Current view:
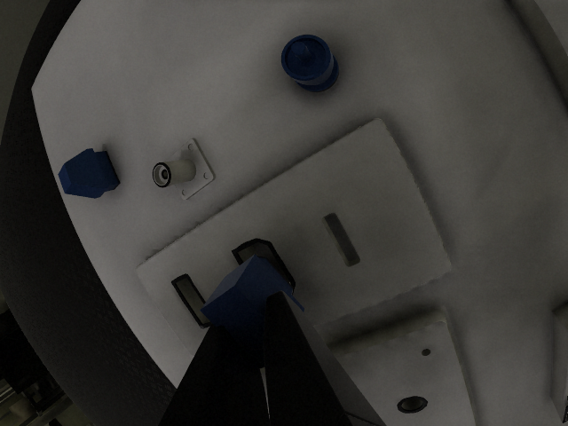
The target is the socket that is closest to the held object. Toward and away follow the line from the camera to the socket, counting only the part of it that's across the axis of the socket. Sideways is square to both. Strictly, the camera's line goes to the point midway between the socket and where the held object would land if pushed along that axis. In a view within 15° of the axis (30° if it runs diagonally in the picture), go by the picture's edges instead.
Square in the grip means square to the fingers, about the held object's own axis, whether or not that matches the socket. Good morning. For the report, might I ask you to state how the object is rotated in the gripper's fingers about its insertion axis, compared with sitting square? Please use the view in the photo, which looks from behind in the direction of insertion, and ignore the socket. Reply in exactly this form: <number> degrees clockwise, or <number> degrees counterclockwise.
9.2 degrees counterclockwise
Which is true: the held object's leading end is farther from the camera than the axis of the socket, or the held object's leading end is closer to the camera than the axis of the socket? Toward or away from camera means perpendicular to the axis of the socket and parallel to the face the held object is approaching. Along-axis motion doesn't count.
Closer
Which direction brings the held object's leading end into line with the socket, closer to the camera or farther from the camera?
Farther
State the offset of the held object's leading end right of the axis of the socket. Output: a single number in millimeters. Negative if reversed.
3
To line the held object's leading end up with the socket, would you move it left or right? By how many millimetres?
Left, 3 mm
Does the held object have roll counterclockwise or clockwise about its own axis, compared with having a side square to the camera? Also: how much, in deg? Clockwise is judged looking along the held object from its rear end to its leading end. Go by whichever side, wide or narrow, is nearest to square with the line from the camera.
Clockwise, 29.1°
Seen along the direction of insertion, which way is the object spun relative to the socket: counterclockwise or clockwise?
It's spun counterclockwise.
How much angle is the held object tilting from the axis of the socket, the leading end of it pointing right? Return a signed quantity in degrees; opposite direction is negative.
-7.1
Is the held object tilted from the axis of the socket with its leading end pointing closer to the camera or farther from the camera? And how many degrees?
Farther, 6.1°
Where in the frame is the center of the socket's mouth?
[265, 271]
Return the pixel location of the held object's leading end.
[270, 279]
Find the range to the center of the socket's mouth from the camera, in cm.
9.1 cm
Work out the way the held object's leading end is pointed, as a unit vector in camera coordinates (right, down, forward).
[0.14, -0.23, 0.96]
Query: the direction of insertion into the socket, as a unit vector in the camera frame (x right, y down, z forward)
[0.30, -0.24, 0.92]
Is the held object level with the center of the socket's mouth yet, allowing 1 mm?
No
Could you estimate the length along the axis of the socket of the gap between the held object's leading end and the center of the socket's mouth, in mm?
5 mm
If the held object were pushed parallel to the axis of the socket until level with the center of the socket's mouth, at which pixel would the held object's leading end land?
[275, 272]
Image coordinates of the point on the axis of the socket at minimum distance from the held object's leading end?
[259, 278]
